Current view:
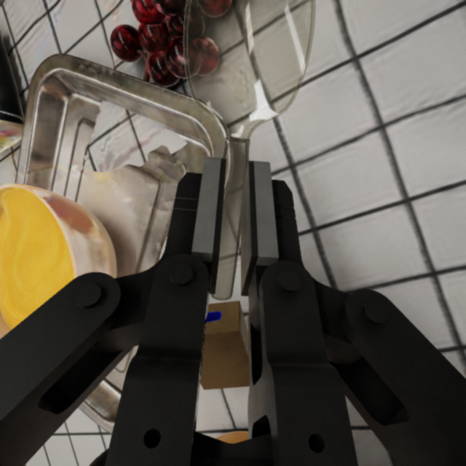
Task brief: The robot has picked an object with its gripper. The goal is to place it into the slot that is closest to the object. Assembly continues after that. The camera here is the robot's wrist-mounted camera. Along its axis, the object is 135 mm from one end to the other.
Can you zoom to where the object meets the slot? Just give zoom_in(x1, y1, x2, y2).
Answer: zoom_in(180, 250, 280, 350)
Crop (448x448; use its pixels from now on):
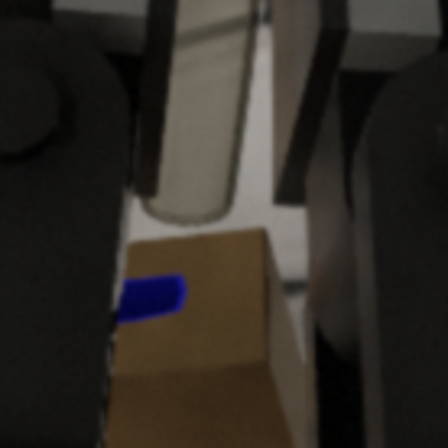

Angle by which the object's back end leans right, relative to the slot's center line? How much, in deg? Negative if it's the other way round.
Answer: 13

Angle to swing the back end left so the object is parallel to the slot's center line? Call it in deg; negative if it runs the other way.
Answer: 13

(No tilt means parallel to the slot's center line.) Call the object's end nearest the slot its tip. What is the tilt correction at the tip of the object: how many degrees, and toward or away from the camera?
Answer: 8° toward the camera

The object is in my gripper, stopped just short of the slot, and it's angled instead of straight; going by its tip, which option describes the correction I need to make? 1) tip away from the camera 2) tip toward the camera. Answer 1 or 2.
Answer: 2

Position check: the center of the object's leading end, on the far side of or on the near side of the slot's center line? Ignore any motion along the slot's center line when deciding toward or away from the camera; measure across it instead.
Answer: Far side

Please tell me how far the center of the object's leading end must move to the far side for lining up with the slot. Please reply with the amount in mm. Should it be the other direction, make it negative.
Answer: -5.5

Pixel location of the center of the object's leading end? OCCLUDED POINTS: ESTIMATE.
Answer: (184, 225)

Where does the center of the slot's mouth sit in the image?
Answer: (117, 301)

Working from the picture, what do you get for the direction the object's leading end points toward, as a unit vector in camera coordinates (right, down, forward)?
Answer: [-0.08, 0.72, 0.69]

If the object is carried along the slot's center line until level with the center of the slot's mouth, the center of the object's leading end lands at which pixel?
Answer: (185, 229)

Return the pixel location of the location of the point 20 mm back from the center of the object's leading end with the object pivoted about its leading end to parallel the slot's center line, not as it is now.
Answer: (144, 105)
